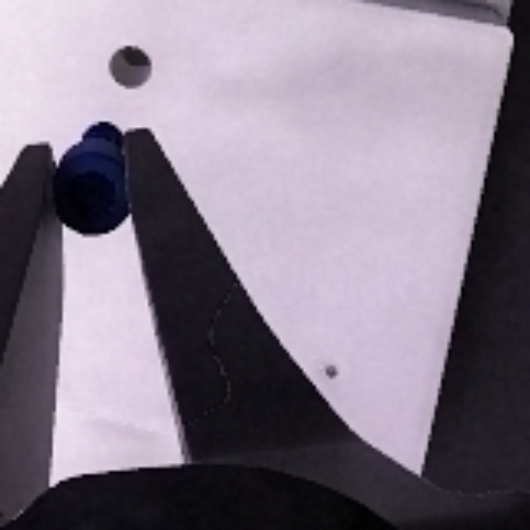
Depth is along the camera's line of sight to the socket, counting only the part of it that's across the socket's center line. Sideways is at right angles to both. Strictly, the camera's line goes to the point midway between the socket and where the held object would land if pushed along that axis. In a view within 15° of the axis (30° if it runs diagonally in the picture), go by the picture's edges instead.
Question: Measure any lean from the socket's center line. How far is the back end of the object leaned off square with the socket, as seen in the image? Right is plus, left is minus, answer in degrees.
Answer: 3°
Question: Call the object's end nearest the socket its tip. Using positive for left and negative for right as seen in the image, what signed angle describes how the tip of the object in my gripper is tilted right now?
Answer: 3°
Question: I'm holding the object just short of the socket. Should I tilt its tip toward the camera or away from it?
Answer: Toward the camera.
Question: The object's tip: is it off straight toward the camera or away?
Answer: Away, by 9°.
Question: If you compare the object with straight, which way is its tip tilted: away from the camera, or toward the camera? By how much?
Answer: Away from the camera, 9 degrees
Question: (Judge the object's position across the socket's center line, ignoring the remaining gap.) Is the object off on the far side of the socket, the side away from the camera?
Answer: Yes
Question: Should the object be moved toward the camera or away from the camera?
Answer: toward the camera
